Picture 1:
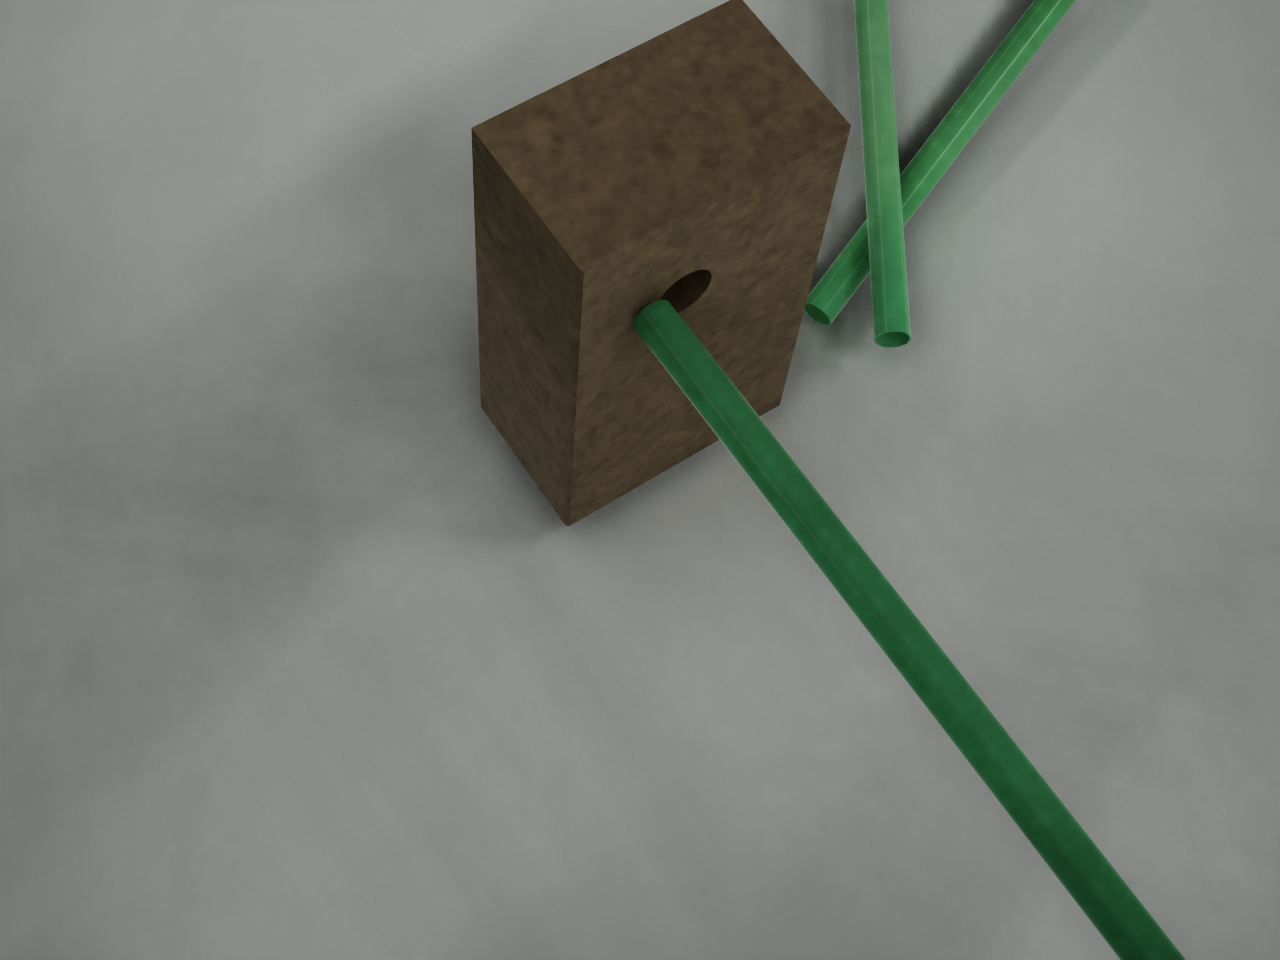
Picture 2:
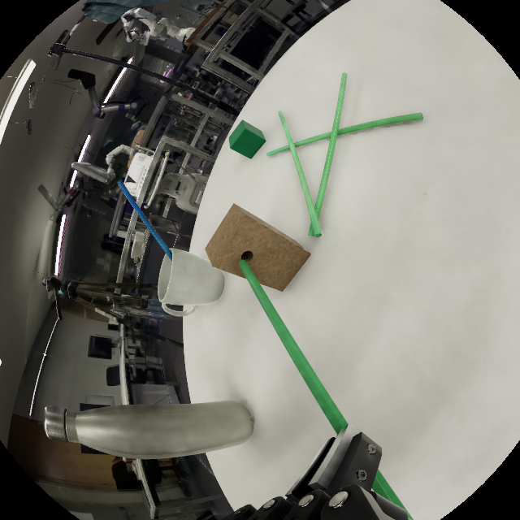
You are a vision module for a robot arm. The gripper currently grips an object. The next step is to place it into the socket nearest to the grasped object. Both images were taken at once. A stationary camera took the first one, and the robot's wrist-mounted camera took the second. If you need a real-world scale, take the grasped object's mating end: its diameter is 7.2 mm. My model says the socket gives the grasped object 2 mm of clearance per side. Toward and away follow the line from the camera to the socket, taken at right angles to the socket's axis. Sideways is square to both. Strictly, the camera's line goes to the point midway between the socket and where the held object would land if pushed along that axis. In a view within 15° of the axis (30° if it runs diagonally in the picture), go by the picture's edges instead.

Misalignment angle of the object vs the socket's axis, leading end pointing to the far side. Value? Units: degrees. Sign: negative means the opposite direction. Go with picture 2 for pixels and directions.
+2

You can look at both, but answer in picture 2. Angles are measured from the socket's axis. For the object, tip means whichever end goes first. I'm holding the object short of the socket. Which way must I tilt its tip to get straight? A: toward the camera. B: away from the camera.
A

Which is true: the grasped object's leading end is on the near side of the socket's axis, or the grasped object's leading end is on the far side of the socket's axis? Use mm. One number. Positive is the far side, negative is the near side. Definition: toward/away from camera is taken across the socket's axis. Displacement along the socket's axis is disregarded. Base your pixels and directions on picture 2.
+2.7

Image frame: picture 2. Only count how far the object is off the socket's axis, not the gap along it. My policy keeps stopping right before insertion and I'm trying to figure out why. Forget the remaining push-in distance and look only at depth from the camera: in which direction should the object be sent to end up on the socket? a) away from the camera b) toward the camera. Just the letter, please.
b

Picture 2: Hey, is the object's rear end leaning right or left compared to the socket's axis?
Left
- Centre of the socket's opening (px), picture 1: (683, 293)
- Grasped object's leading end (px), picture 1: (651, 315)
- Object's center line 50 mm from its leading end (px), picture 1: (828, 541)
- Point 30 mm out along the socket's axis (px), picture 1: (788, 427)
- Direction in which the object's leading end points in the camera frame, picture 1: [-0.55, -0.74, 0.40]
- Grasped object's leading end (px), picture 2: (242, 263)
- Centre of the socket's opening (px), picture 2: (247, 256)
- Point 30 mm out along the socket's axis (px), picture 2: (261, 275)
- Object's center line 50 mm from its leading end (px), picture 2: (264, 300)
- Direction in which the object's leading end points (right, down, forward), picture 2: [-0.37, -0.52, 0.78]
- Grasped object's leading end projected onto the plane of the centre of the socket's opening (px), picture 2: (242, 262)
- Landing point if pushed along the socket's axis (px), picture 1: (648, 311)
